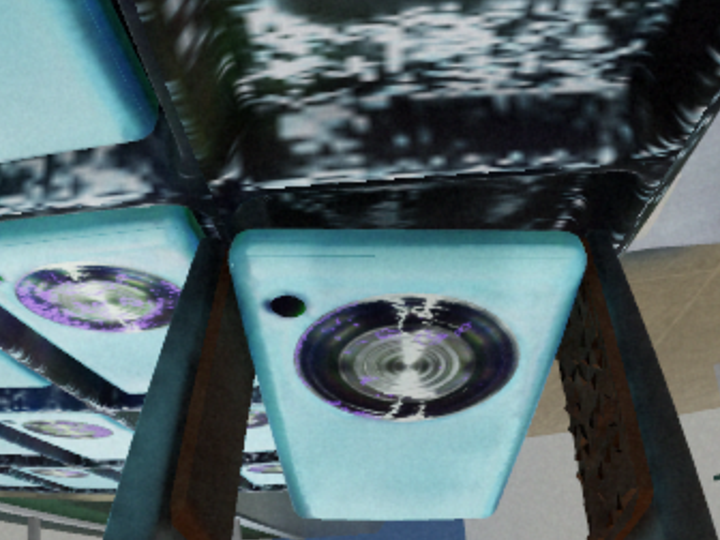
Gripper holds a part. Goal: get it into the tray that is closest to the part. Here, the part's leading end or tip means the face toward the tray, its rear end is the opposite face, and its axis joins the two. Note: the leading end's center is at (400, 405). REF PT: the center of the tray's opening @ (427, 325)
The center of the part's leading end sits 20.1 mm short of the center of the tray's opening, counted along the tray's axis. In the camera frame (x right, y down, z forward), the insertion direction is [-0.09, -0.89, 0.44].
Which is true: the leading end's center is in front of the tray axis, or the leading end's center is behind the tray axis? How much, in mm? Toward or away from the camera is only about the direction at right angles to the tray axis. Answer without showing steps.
In front, 8.2 mm

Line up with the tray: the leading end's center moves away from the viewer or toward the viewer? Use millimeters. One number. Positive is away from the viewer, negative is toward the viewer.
8.2

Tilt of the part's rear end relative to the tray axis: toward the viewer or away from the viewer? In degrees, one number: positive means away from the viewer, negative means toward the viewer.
-18

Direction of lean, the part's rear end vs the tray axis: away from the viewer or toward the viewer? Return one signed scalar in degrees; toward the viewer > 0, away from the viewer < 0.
18

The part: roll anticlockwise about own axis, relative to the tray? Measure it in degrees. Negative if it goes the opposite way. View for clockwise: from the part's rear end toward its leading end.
-1

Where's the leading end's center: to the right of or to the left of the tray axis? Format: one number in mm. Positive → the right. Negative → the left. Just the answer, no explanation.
-7.9

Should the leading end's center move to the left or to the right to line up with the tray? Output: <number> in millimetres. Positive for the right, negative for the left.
7.9

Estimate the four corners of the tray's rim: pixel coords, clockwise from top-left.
(223, 200), (659, 170), (519, 380), (309, 399)

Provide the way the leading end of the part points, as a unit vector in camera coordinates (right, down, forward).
[-0.01, -0.72, 0.70]

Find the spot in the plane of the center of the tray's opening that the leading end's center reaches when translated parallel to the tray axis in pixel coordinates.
(391, 317)

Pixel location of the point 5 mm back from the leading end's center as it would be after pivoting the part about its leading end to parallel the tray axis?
(402, 428)

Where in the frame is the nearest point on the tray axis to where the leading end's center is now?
(437, 409)
